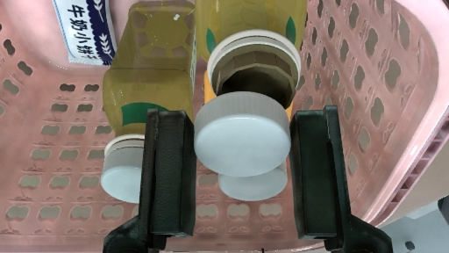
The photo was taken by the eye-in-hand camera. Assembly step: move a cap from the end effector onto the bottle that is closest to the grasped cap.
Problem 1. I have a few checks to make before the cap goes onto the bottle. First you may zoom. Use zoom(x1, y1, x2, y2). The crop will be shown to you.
zoom(140, 30, 320, 210)
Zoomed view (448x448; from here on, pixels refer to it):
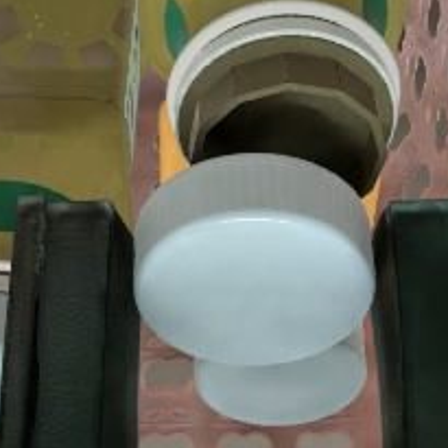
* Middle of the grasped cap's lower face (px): [252, 239]
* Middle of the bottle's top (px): [288, 162]
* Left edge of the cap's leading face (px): [136, 247]
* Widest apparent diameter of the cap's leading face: 235 px
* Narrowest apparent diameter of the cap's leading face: 160 px
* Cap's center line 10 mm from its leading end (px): [253, 286]
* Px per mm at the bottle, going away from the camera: 4.4
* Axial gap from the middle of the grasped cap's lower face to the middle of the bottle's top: 11 mm
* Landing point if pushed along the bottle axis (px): [249, 192]
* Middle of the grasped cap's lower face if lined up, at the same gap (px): [292, 209]
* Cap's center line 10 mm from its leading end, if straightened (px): [254, 286]
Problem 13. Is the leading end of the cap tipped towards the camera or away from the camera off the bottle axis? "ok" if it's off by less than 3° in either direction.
ok
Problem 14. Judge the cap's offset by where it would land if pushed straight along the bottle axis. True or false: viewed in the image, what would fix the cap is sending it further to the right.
True
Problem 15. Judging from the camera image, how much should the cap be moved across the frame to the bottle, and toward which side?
7 mm toward the right
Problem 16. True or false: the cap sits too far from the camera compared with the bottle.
True
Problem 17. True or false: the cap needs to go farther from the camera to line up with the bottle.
False
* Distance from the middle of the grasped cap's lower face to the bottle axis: 10 mm
